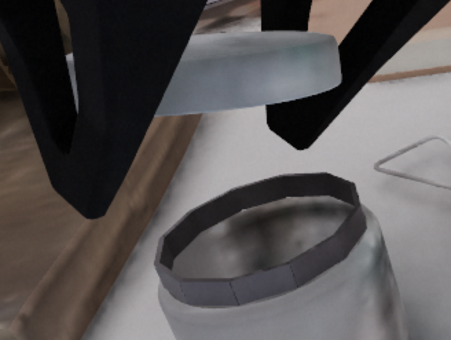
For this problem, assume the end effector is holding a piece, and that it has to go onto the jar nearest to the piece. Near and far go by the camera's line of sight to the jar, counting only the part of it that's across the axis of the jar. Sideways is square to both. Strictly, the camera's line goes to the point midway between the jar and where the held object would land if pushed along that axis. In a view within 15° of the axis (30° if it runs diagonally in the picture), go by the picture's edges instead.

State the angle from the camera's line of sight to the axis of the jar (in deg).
64 degrees

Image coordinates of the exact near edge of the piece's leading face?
[222, 111]

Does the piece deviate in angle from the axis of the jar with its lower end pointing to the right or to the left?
left

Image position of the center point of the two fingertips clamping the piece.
[195, 167]

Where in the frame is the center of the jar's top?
[259, 221]

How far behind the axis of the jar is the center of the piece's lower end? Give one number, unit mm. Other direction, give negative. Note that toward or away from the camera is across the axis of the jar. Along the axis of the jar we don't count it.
-6.0

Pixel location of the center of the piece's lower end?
[210, 90]

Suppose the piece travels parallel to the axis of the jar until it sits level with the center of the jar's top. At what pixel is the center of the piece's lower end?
[262, 231]

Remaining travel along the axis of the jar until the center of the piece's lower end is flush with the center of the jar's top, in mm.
39.3 mm

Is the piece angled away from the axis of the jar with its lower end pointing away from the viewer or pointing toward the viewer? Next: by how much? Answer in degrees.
toward, 8 degrees

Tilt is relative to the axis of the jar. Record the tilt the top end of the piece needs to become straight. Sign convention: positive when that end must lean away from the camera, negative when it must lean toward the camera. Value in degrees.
-8°

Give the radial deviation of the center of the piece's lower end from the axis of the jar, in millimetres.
6.0 mm
